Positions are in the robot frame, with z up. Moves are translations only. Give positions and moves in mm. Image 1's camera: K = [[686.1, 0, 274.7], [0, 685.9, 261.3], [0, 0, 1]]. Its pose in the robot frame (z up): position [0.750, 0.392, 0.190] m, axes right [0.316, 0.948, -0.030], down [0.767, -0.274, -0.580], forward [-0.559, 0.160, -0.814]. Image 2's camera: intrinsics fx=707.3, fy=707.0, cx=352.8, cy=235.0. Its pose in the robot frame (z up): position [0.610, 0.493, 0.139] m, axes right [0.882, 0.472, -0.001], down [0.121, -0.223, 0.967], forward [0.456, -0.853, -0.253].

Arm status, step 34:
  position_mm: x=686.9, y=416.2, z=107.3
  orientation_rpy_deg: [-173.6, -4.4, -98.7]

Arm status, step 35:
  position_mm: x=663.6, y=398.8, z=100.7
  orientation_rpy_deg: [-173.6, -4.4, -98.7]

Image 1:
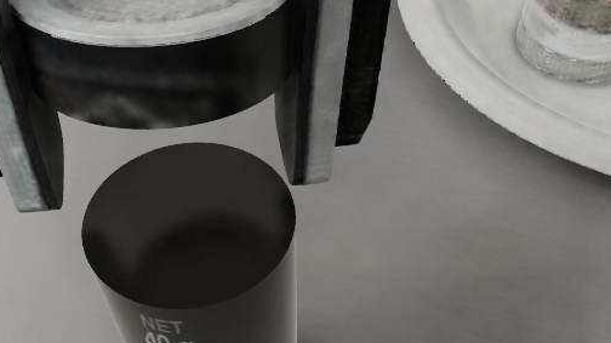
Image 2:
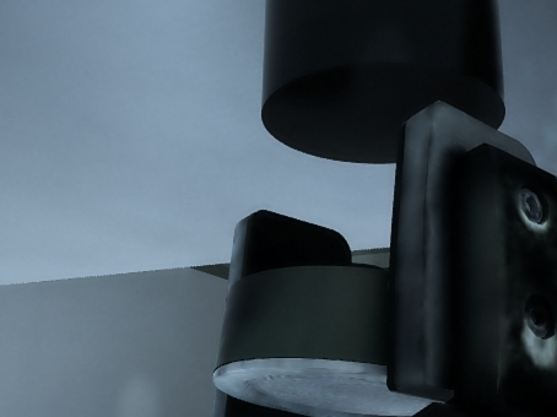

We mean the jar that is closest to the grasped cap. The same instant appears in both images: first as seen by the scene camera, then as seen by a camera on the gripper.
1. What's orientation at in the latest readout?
[-173.6, -4.4, -98.7]
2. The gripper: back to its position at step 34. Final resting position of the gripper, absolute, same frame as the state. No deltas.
x=686.9, y=416.2, z=107.3
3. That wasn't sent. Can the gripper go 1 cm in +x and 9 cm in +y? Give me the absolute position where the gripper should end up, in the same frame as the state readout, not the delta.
x=673.6, y=488.8, z=100.7
